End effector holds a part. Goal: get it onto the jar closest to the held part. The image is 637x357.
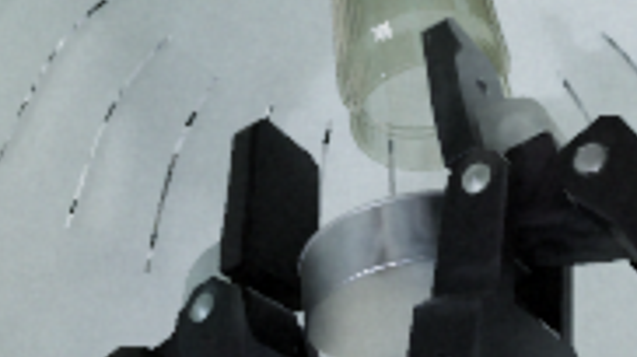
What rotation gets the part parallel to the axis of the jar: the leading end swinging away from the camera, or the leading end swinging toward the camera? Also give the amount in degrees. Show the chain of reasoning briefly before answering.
Leading end at (413, 251)
10 mm back along its center line: (420, 298)
If it were straight, that would be at (419, 296)
The difference has a component of 1.9 px away from the camera
At about 2.66 px/mm, that's 1.9 / 2.66 = 0.7 mm
Its back end leans asin(0.7 / 10) = 4° that way, so its leading end points toward the camera
So: Away, 4°
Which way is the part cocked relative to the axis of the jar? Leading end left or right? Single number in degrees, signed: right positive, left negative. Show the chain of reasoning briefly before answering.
Leading end at (413, 251)
10 mm back along its center line: (420, 298)
If it were straight, that would be at (419, 296)
The difference has a component of 0.7 px right
At about 5.27 px/mm, that's 0.7 / 5.27 = 0.1 mm
Its back end leans asin(0.1 / 10) = 1° that way, so its leading end points left
So: -1
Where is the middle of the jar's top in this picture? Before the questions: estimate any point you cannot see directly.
(433, 119)
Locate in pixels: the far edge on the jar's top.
(440, 170)
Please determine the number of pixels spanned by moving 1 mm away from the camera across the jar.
2.9
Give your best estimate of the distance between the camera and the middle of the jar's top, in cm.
17.9 cm
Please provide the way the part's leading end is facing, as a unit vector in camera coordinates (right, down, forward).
[-0.20, -0.72, 0.66]
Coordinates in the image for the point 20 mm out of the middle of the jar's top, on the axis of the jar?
(447, 188)
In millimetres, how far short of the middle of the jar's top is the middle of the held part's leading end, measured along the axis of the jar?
33.9 mm
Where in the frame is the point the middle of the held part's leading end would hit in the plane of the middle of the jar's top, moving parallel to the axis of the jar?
(395, 125)
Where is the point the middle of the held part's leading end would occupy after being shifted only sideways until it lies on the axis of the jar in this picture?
(457, 243)
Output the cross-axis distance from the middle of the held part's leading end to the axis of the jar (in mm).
9.0 mm
